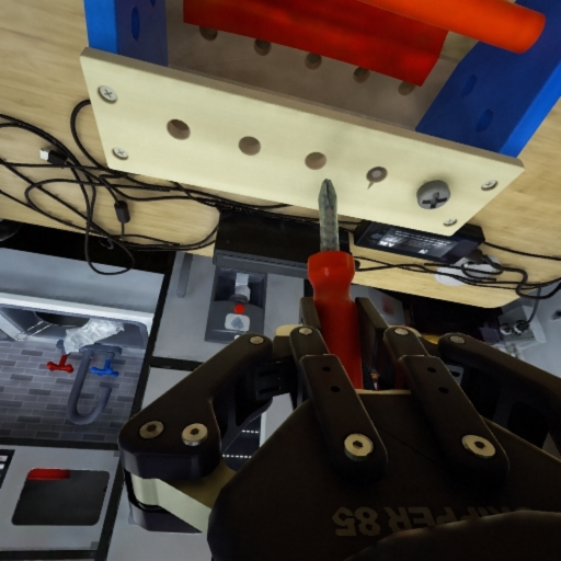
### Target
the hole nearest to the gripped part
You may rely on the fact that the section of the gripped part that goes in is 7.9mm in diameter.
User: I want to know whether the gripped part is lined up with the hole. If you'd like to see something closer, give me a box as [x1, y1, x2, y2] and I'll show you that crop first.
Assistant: [280, 110, 390, 220]
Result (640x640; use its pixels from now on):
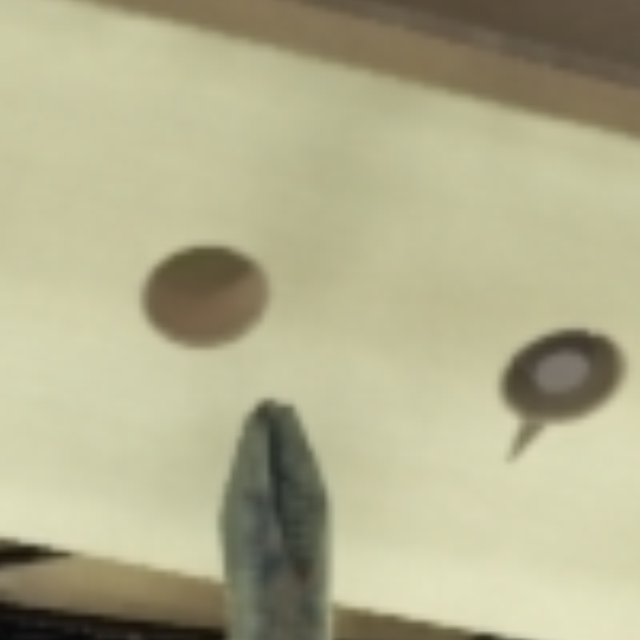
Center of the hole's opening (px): [205, 298]
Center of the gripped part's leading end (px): [271, 410]
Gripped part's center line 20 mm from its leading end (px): [278, 577]
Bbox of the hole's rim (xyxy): [146, 249, 264, 344]
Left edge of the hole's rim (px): [146, 303]
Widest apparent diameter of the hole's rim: 119 px
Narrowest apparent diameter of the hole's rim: 94 px
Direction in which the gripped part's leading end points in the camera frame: [0.02, -0.93, 0.36]
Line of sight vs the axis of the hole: 40°
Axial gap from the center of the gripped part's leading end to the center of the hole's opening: 11.8 mm
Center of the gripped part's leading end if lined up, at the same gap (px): [207, 378]
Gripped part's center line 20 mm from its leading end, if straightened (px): [277, 556]
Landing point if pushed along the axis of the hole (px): [267, 331]
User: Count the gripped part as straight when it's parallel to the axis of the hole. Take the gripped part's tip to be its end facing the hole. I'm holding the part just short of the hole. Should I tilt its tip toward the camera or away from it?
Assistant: Away from the camera.
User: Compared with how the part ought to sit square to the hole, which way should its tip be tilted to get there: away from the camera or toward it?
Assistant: Away from the camera
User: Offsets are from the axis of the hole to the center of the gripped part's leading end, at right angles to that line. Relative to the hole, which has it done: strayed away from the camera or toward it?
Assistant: away
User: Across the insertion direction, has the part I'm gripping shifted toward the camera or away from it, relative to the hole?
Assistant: It has shifted away from the camera.
